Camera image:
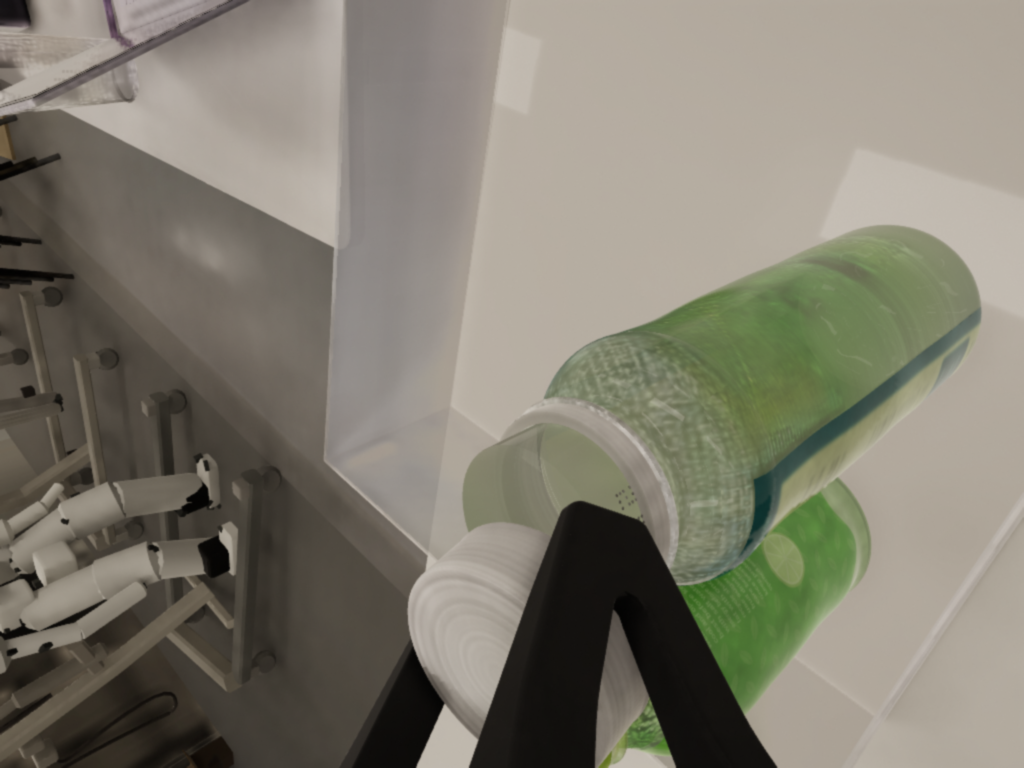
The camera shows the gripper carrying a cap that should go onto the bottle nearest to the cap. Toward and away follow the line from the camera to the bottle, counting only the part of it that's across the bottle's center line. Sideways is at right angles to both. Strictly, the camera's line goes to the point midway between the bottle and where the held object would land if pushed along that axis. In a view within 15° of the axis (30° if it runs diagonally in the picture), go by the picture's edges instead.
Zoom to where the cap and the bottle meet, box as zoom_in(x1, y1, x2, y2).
zoom_in(300, 308, 760, 768)
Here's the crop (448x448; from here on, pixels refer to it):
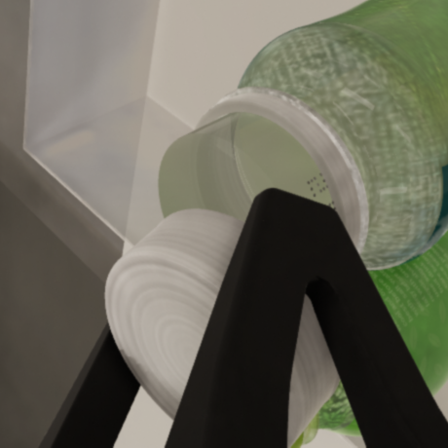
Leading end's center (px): (237, 311)
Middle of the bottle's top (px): (222, 221)
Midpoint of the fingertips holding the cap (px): (226, 240)
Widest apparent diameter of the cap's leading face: 243 px
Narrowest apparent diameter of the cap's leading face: 138 px
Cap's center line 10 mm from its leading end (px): (202, 348)
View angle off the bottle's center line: 53°
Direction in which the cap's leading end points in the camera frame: [0.61, -0.38, 0.70]
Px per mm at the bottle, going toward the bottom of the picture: 5.5
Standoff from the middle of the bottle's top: 8.1 mm
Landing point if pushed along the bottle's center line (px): (267, 288)

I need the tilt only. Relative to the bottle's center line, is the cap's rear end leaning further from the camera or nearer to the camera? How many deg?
Nearer, 1°

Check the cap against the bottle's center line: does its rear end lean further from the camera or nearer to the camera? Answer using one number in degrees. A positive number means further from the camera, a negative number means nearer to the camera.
-1
